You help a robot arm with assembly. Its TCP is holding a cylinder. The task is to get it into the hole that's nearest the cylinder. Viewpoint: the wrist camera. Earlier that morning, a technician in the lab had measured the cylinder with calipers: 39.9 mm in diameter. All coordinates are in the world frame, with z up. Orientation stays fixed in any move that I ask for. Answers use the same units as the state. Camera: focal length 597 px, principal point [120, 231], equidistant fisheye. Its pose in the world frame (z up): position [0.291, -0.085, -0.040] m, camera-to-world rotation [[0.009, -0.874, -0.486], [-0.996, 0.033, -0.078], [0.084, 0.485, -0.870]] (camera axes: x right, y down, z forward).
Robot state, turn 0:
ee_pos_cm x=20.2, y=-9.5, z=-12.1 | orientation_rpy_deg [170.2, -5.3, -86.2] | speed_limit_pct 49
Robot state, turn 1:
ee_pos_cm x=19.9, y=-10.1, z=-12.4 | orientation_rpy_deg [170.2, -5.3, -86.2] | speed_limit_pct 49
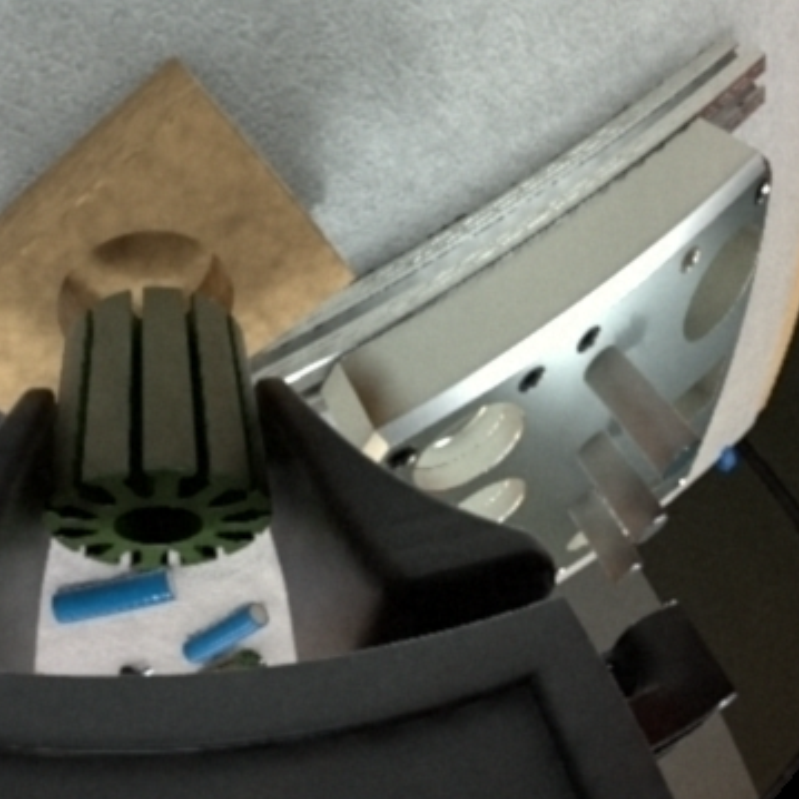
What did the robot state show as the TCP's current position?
x=19.9, y=-10.1, z=-12.4
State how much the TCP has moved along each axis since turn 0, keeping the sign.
x=-0.3, y=-0.6, z=-0.3
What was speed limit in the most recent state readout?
49%
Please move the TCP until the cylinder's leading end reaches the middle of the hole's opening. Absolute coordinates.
x=19.7, y=-10.2, z=-14.3
